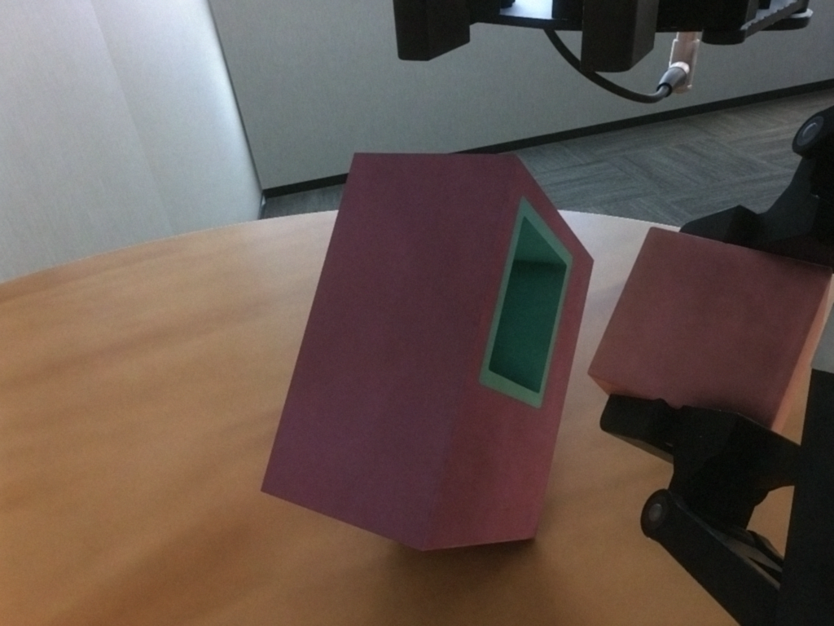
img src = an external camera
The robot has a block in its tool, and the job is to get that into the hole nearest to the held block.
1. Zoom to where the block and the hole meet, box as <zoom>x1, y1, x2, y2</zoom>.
<zoom>324, 20, 834, 530</zoom>
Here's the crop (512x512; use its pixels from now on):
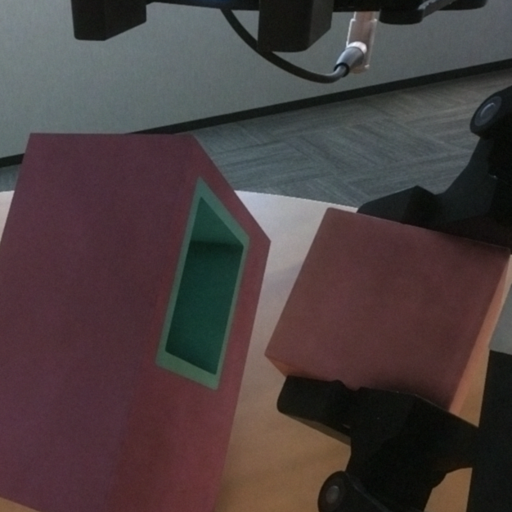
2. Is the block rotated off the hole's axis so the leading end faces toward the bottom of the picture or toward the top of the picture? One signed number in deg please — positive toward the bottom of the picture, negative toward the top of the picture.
-10
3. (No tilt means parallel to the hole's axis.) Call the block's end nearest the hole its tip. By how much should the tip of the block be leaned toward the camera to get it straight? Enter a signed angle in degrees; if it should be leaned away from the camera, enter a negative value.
3°
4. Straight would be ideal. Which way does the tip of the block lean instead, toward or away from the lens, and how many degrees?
Away from the lens, 3°
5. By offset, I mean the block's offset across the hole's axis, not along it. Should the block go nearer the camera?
No
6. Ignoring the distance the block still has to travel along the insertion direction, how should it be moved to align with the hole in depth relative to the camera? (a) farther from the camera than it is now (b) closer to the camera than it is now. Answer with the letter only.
a
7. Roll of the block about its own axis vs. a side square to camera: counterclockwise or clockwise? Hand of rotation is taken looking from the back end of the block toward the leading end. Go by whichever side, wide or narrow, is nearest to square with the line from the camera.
Clockwise
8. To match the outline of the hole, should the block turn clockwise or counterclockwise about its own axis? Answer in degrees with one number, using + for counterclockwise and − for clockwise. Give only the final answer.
4
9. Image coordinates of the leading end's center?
(310, 304)
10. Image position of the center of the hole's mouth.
(208, 292)
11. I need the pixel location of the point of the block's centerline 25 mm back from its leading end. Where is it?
(445, 348)
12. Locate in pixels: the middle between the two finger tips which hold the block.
(366, 323)
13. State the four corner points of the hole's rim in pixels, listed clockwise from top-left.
(200, 195), (244, 246), (215, 375), (164, 351)
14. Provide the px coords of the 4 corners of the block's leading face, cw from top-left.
(327, 204), (348, 264), (295, 389), (262, 354)
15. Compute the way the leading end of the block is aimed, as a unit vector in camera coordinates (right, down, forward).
[-0.78, -0.30, 0.54]
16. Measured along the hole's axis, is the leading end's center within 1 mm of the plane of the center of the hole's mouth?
No
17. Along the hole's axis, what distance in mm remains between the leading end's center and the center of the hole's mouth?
22 mm
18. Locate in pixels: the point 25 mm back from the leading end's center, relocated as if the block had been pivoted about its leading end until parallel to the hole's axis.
(452, 324)
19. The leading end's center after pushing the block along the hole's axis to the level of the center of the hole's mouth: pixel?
(206, 290)
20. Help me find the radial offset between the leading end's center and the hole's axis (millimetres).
2 mm
